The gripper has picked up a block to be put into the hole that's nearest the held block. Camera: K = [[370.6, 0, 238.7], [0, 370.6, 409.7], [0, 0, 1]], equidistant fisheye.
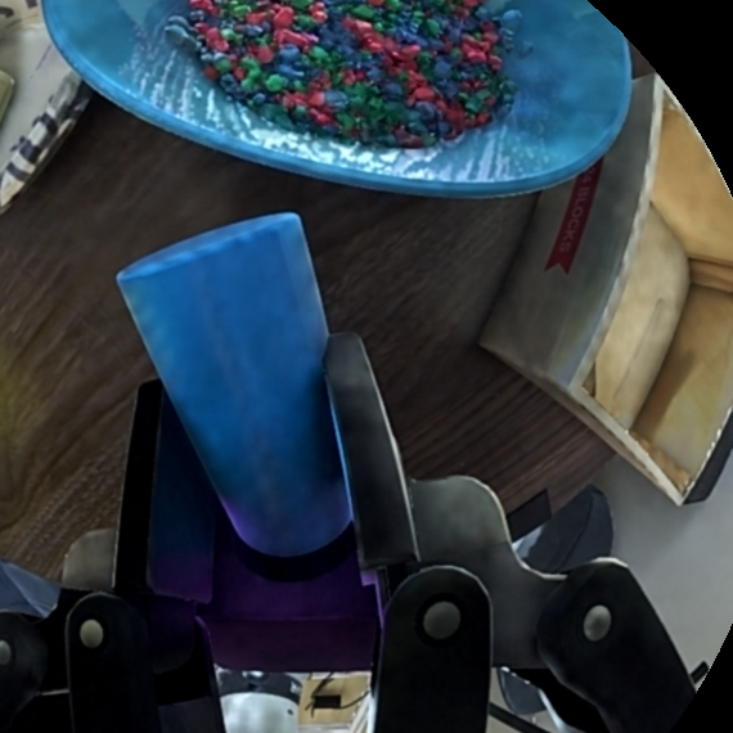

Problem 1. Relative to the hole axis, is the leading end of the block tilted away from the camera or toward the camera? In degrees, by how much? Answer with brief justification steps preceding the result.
Leading end at (294, 504)
50 mm back along its center line: (224, 296)
If it were straight, that would be at (228, 299)
The difference has a component of 4.6 px away from the camera
At about 1.86 px/mm, that's 4.6 / 1.86 = 2.5 mm
Its rear end leans asin(2.5 / 50) = 3° that way, so its leading end points toward the camera
So: Toward, 3 degrees

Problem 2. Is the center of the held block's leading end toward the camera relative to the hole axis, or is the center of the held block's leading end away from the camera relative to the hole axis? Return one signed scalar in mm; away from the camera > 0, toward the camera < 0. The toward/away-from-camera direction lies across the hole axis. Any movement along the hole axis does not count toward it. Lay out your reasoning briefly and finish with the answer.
Leading end at (294, 504), hole at (296, 520)
Gap along the axis ≈ 2.4 mm
Pushed straight in, it lands at (296, 510)
Its miss has a component of 9.3 px away from the camera
Scale that way ≈ 3.35 px/mm
Offset = 9.3 / 3.35 = 2.8 mm
So: 2.8

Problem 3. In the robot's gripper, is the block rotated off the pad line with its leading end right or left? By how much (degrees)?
0 degrees
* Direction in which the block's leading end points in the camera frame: [0.30, 0.80, 0.52]
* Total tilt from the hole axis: 3 degrees
